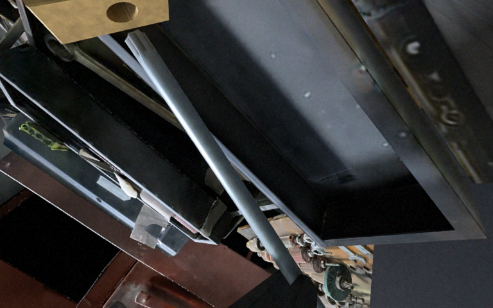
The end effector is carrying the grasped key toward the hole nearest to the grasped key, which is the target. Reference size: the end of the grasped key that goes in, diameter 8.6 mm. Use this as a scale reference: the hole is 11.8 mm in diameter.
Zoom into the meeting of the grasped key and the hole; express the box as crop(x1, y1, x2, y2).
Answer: crop(80, 0, 200, 120)
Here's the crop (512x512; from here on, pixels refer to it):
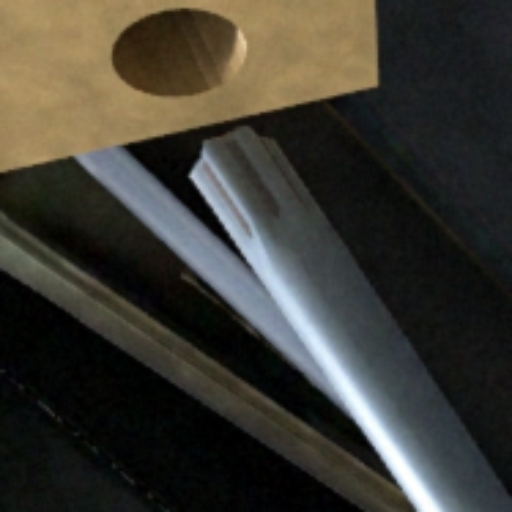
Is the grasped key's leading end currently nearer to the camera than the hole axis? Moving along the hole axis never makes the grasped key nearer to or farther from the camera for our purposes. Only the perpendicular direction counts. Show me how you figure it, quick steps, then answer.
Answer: Leading end at [229, 151], hole at [181, 55]
Gap along the axis ≈ 8.2 mm
Pushed straight in, it lands at [189, 67]
Its miss has a component of 14.3 px further from the camera
Scale that way ≈ 7.55 px/mm
Offset = 14.3 / 7.55 = 1.9 mm
Answer: no
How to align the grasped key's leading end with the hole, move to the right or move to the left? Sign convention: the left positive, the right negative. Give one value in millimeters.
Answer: 0.2
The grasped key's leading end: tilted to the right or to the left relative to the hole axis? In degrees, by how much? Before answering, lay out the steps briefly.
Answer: Leading end at [229, 151]
30 mm back along its center line: [412, 426]
If it were straight, that would be at [368, 445]
The difference has a component of 48.2 px to the right
At about 10.29 px/mm, that's 48.2 / 10.29 = 4.7 mm
Its back end leans asin(4.7 / 30) = 9° that way, so its leading end points to the left
Answer: 9° left
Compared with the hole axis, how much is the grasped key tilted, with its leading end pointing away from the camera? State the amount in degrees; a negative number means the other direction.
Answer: -1
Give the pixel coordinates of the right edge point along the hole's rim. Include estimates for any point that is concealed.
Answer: [245, 39]
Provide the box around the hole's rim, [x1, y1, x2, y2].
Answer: [111, 8, 246, 97]
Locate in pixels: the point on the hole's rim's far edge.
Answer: [199, 94]
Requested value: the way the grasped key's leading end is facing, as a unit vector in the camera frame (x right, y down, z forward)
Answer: [-0.53, -0.83, -0.16]
